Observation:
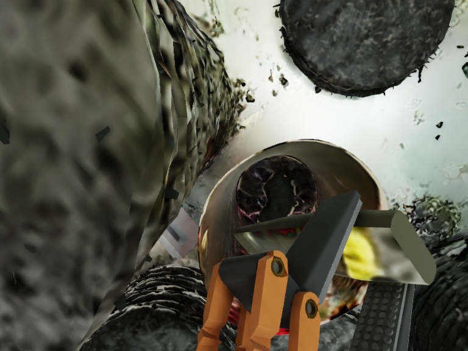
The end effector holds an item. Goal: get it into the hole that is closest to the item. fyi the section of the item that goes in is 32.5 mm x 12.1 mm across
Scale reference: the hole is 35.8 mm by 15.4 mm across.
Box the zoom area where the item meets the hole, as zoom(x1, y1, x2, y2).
zoom(140, 130, 330, 320)
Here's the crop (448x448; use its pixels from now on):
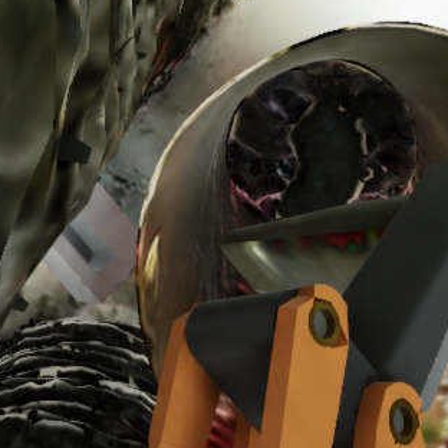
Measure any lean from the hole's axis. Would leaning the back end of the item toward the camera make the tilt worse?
Yes
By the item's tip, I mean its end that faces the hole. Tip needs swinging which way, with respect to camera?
Toward the camera.
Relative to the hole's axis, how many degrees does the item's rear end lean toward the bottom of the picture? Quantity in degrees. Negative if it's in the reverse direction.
1
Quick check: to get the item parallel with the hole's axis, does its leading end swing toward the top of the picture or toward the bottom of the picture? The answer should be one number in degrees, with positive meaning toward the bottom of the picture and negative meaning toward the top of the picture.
1
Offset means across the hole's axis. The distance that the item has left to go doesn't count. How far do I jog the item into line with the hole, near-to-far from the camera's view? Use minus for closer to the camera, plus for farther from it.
-7 mm
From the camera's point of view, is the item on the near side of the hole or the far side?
The far side.
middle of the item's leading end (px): (246, 261)
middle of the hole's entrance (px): (86, 241)
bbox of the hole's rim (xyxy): [60, 211, 112, 271]
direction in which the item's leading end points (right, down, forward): [-0.49, 0.17, 0.85]
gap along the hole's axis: 0.135 m
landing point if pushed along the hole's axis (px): (98, 261)
